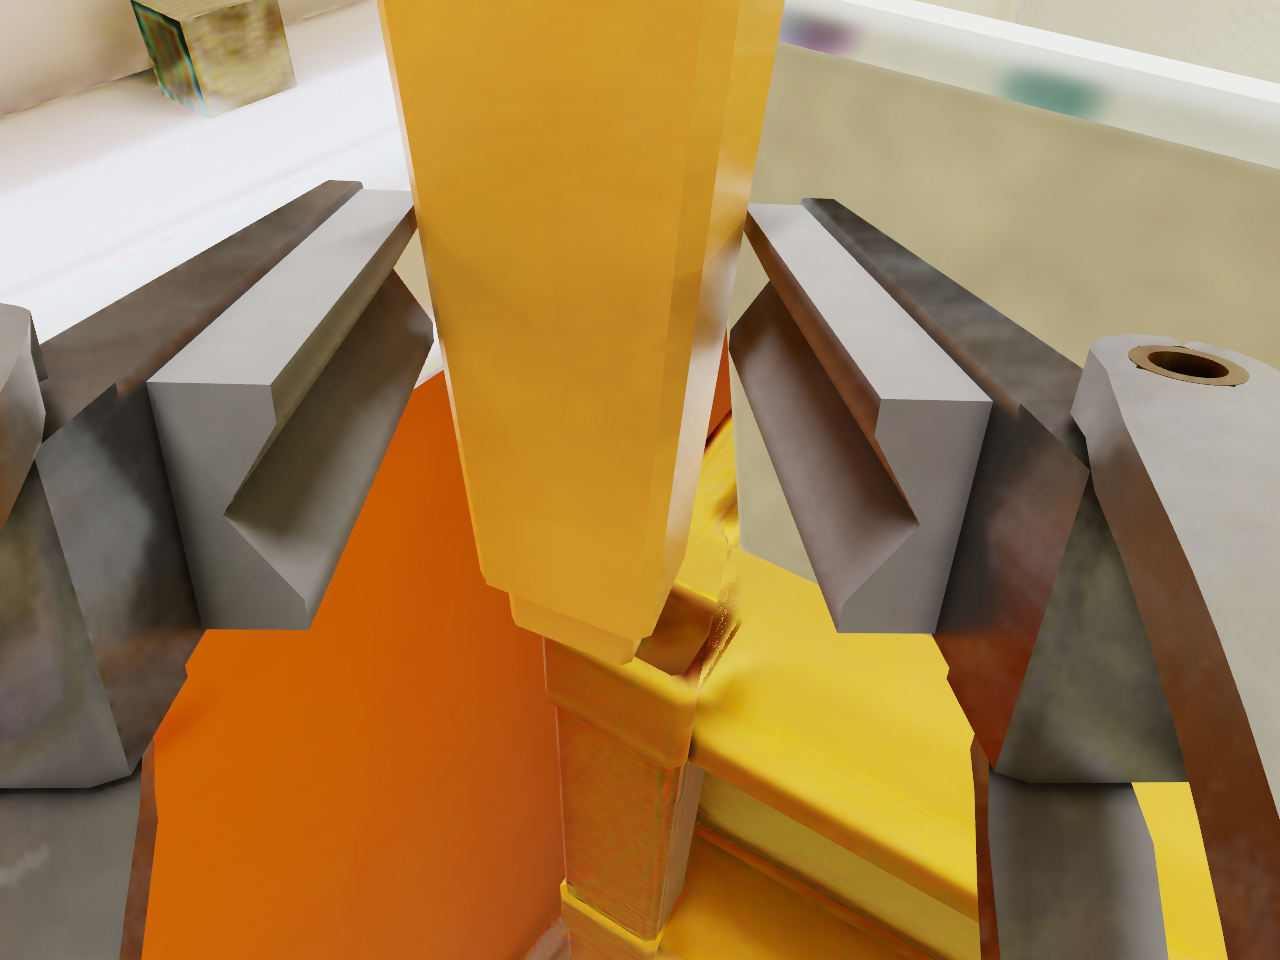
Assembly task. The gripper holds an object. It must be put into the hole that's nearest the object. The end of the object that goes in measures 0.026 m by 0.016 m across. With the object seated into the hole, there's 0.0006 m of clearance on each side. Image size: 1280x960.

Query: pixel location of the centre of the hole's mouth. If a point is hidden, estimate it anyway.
[642, 619]
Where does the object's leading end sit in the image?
[583, 611]
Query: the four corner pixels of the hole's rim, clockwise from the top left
[607, 563], [719, 619], [680, 681], [563, 620]
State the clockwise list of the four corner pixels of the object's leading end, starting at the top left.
[542, 558], [657, 601], [628, 669], [508, 622]
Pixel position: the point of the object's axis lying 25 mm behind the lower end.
[584, 548]
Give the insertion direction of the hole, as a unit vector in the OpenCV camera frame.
[-0.04, 0.69, 0.72]
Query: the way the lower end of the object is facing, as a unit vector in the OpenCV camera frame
[-0.05, 0.58, 0.81]
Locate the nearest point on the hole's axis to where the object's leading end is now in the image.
[642, 611]
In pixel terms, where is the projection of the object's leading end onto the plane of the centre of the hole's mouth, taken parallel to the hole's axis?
[583, 619]
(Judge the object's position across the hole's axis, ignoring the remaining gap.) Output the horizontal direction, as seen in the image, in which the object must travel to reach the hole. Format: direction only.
right
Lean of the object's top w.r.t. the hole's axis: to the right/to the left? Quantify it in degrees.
right, 1 deg
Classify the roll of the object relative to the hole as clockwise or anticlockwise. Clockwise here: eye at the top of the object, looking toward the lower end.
anticlockwise
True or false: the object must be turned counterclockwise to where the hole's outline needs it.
False
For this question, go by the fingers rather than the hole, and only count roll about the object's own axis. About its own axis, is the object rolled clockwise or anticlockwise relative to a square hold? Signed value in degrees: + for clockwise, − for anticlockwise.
23
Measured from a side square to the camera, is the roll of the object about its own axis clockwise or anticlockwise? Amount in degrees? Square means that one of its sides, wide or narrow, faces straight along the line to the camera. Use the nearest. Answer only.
clockwise, 23 deg
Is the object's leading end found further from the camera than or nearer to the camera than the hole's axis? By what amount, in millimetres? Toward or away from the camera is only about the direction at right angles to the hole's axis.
nearer, 0.6 mm
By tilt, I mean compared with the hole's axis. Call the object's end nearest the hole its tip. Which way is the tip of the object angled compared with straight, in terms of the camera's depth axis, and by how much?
Away from the camera, 8°
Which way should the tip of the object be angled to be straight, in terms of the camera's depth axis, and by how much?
Toward the camera, 8°
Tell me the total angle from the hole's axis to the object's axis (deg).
8 deg
